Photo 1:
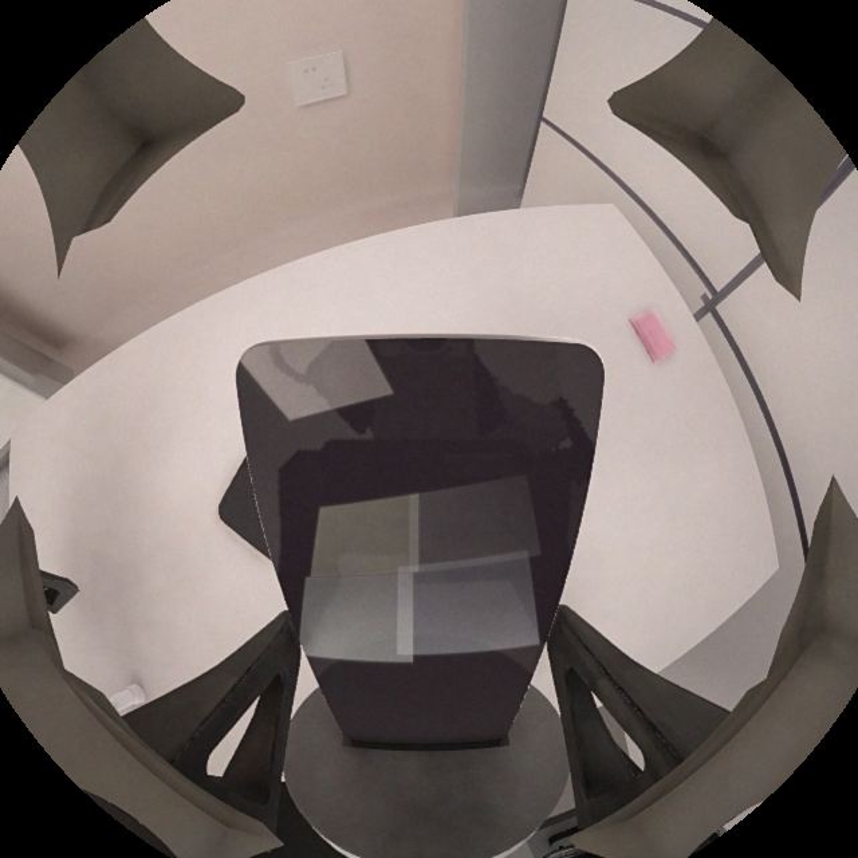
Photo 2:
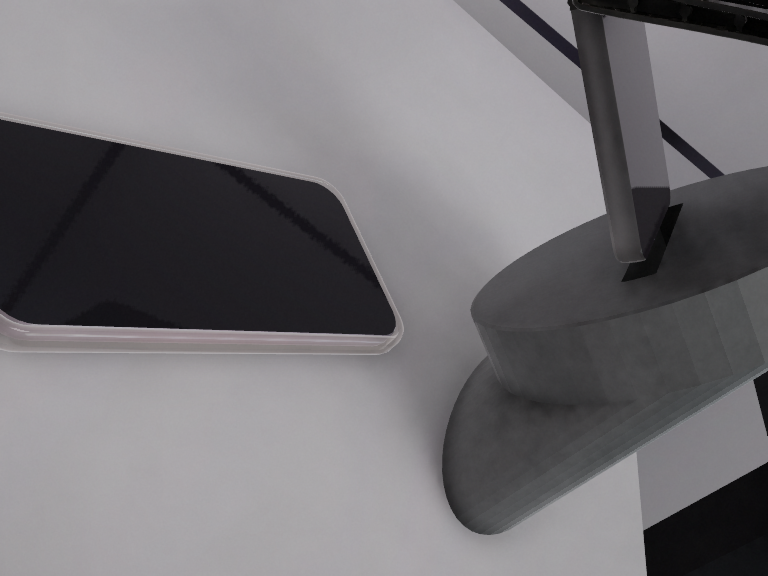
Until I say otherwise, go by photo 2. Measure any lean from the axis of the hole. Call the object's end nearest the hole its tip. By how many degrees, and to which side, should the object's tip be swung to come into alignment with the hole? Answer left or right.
10 degrees, right

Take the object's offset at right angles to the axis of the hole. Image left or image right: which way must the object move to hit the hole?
Image right

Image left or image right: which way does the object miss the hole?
Image left

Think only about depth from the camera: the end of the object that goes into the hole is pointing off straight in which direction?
Away from the camera

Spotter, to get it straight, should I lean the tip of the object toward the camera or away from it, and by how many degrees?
Toward the camera, 2°
